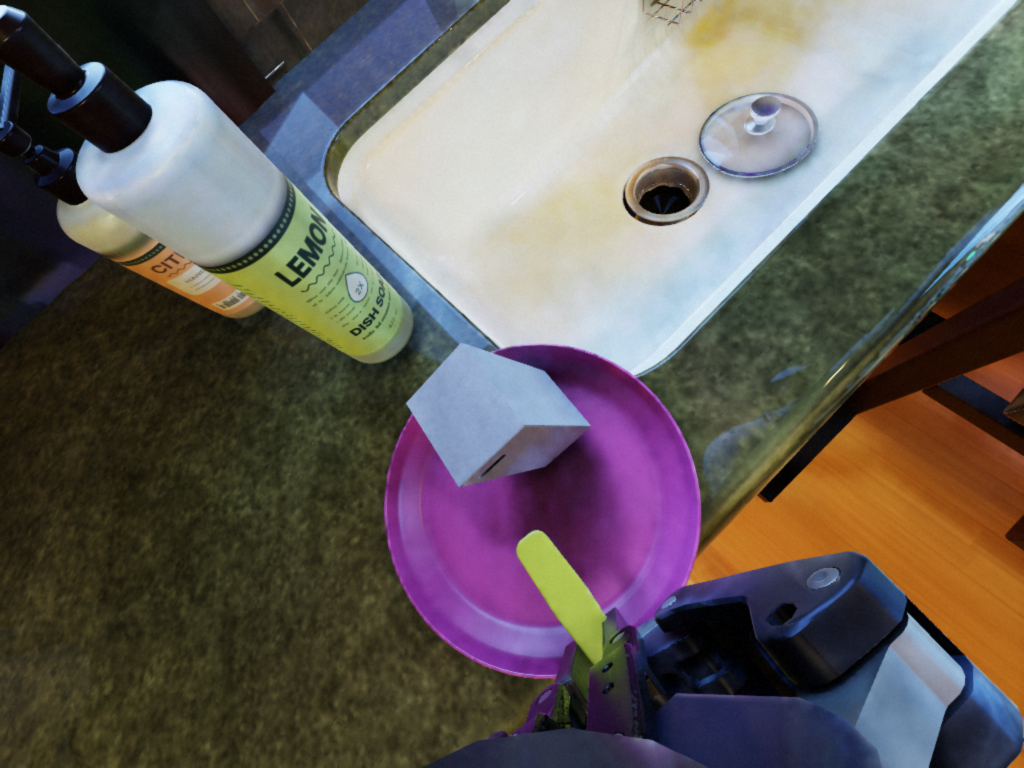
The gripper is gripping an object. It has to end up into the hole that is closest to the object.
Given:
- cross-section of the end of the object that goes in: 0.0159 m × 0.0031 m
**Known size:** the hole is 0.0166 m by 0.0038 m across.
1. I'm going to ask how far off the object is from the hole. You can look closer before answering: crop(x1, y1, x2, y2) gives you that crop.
crop(410, 390, 710, 690)
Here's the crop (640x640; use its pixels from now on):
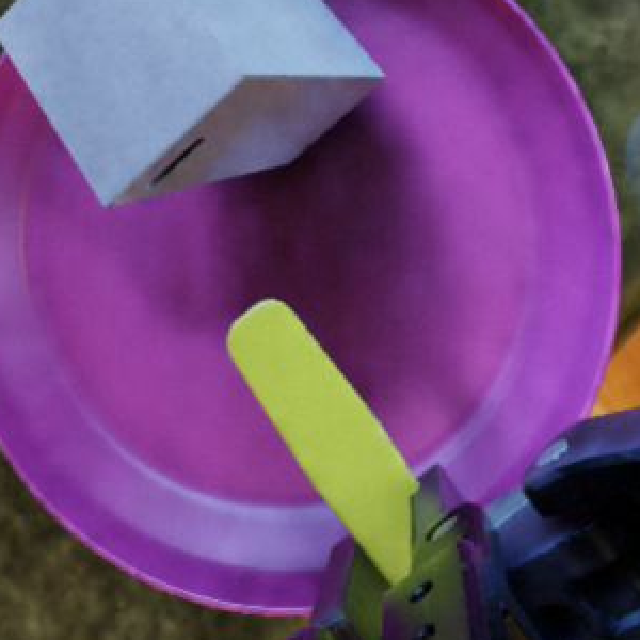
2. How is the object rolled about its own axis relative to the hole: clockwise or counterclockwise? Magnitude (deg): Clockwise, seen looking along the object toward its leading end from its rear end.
clockwise, 20.7 degrees
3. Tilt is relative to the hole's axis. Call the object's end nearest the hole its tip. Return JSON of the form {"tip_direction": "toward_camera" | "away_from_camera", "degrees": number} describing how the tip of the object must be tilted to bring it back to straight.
{"tip_direction": "away_from_camera", "degrees": 3.6}
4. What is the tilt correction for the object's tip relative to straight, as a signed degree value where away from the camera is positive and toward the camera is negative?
+3.6°
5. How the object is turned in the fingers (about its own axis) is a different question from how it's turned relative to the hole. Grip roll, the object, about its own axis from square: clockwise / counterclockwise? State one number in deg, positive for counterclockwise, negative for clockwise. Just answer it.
-4.2
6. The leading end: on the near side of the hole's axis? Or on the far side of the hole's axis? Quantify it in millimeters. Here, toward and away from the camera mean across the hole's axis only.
far side, 2 mm
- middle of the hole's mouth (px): [175, 163]
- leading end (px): [246, 311]
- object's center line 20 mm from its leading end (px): [312, 406]
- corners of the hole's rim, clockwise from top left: [143, 189], [198, 138], [207, 136], [153, 186]
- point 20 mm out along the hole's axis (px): [232, 246]
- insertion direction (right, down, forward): [-0.57, -0.73, 0.38]
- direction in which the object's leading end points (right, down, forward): [-0.59, -0.74, 0.31]
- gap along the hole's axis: 31 mm
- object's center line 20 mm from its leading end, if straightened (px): [310, 408]
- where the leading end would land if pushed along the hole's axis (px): [157, 178]
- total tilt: 3.8 degrees
